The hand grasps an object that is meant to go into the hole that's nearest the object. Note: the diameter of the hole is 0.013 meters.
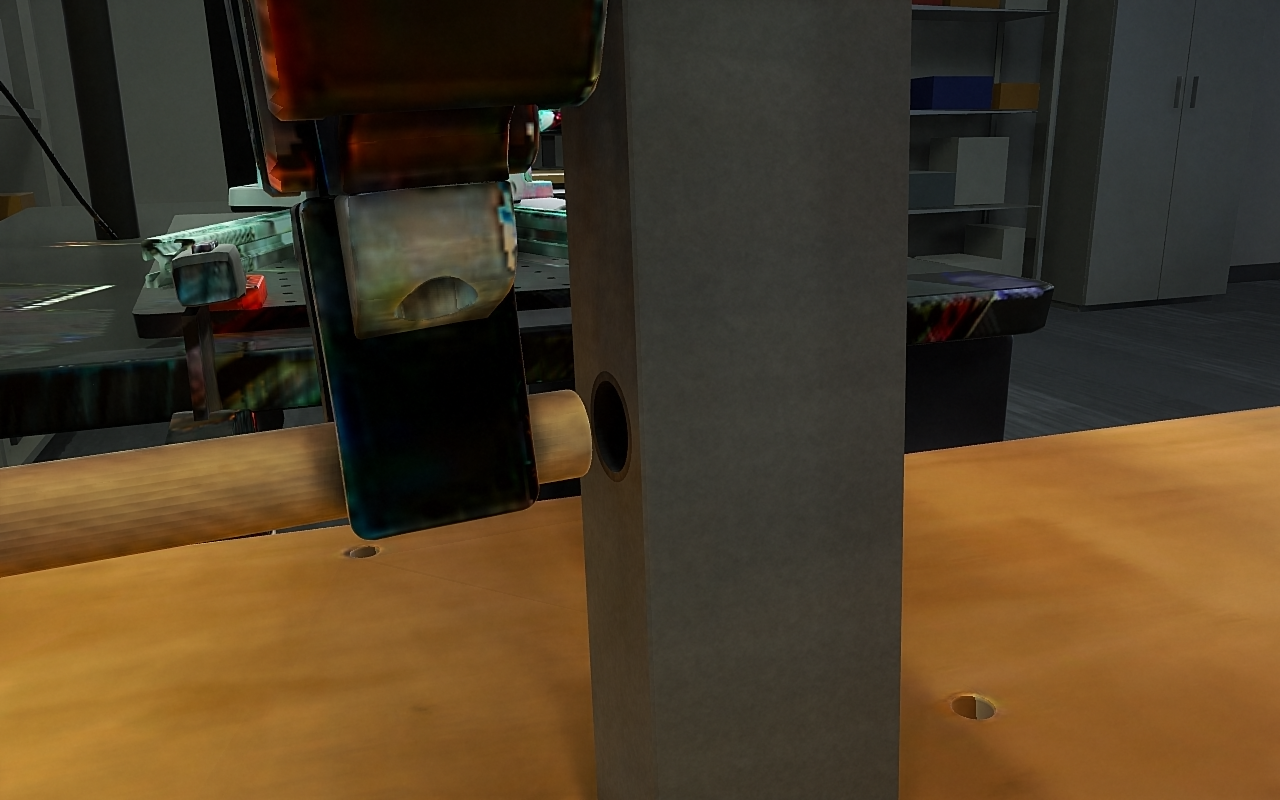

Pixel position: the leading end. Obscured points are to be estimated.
[579, 432]
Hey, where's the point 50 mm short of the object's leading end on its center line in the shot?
[160, 499]
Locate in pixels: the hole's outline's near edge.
[626, 424]
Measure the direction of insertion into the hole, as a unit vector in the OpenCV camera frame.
[0.92, -0.12, 0.38]
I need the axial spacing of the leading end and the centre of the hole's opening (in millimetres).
6.8 mm
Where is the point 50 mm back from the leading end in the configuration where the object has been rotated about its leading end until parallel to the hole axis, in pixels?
[157, 490]
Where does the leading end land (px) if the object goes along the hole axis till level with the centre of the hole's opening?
[626, 425]
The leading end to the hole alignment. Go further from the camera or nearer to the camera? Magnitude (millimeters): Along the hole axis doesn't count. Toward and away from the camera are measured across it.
further, 6.3 mm
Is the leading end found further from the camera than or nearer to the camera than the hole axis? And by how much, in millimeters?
nearer, 6.3 mm
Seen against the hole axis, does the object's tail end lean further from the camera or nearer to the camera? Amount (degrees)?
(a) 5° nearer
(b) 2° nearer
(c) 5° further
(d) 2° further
d
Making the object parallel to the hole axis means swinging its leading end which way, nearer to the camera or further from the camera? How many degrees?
further, 2°
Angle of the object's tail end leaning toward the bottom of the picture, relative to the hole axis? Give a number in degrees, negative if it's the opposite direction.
+1
